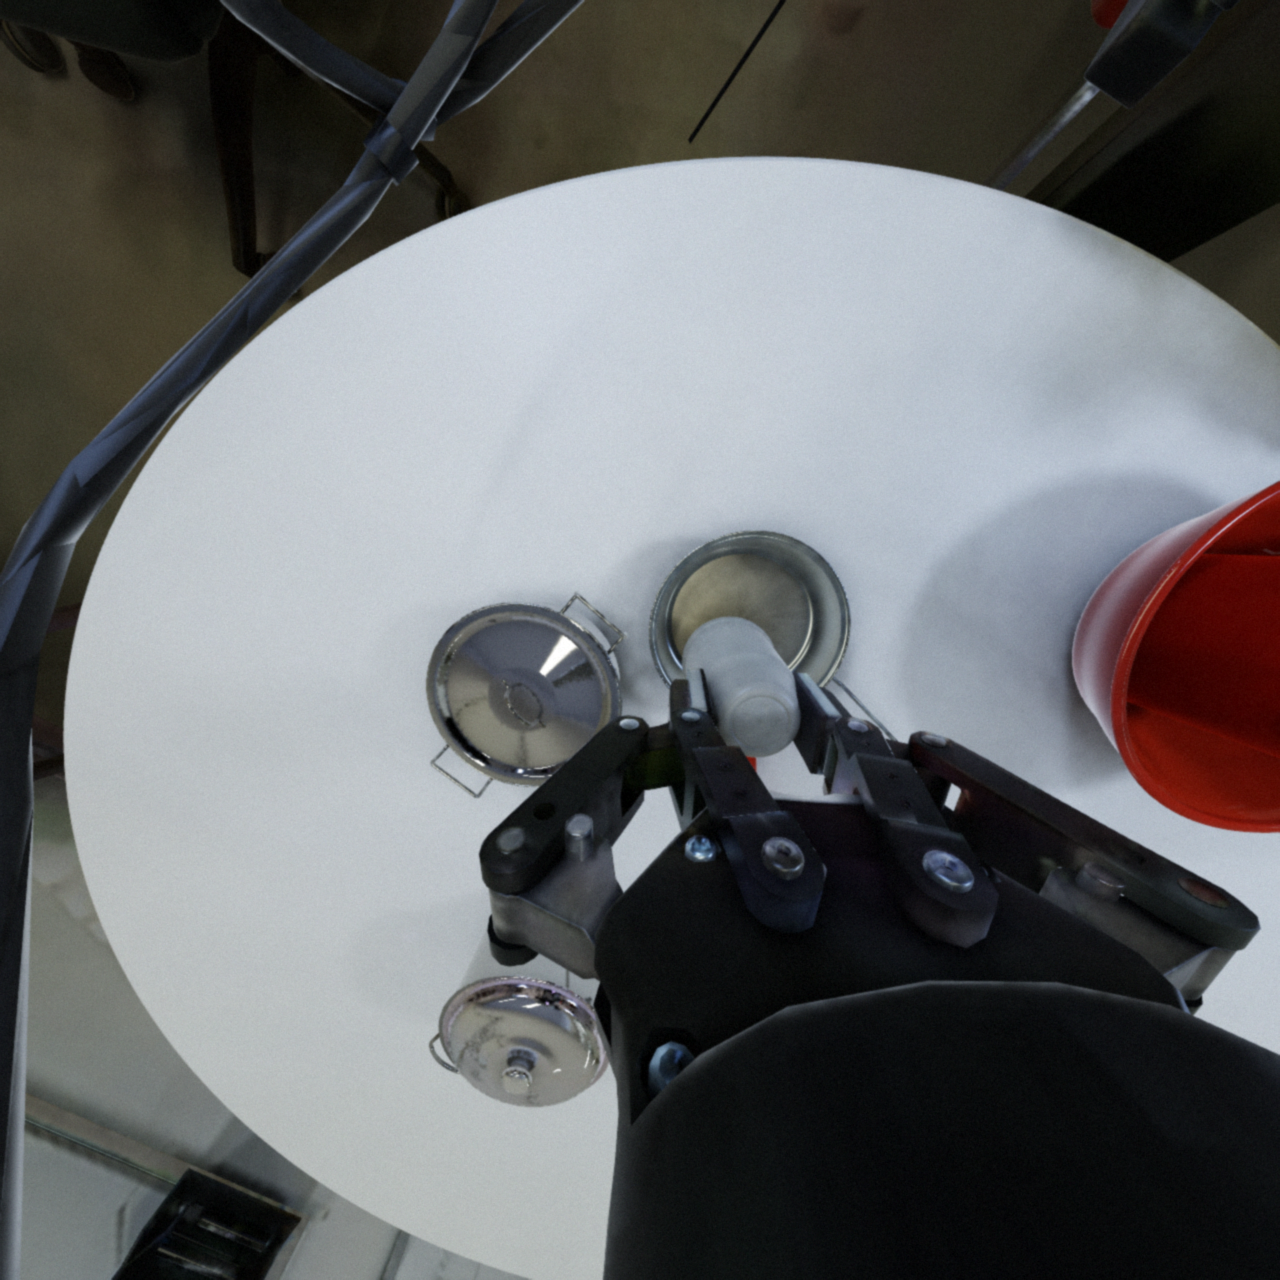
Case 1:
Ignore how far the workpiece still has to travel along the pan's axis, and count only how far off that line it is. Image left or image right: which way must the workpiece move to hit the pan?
Image right

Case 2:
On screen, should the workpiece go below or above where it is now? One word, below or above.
above

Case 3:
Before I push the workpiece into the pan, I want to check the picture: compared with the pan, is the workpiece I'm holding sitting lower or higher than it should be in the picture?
lower

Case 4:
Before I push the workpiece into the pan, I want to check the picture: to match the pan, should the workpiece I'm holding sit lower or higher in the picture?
higher
